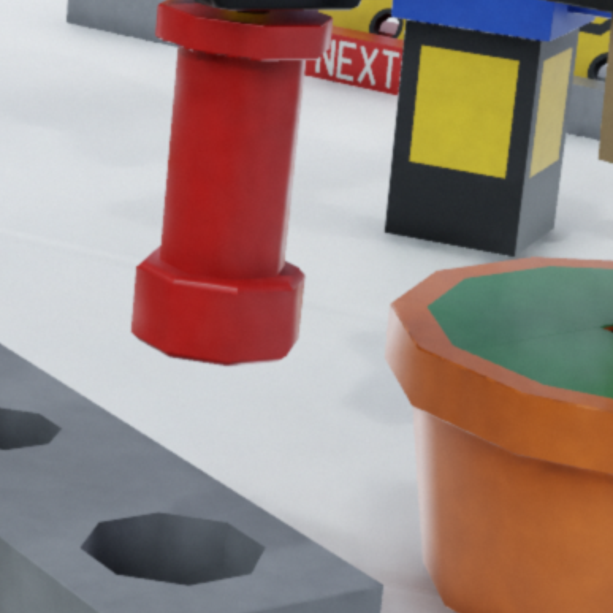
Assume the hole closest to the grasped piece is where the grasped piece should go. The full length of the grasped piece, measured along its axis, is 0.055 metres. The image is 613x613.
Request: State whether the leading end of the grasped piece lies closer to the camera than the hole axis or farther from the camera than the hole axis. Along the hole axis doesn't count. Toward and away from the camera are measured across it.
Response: farther
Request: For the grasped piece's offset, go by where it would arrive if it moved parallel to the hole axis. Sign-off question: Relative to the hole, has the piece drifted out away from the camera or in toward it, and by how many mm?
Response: Out away from the camera, 1.6 mm
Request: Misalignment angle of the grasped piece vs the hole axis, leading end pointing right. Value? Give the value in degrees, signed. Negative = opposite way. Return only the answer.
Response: -1
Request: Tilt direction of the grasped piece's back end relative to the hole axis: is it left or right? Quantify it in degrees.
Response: right, 1 degree
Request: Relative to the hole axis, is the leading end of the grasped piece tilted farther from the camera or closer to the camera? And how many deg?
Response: closer, 1 degree
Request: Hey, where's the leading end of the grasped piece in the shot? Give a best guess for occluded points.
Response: (214, 343)
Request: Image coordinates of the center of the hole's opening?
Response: (173, 547)
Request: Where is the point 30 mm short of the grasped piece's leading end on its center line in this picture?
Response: (238, 96)
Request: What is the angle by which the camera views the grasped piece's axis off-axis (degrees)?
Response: 74 degrees
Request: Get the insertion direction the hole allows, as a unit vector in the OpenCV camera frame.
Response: [-0.09, 0.93, 0.36]
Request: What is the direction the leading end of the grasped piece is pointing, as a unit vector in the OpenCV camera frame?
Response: [-0.11, 0.93, 0.34]
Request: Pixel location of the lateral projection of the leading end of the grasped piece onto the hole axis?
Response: (188, 345)
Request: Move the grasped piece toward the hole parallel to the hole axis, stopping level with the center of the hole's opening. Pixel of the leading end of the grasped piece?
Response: (199, 544)
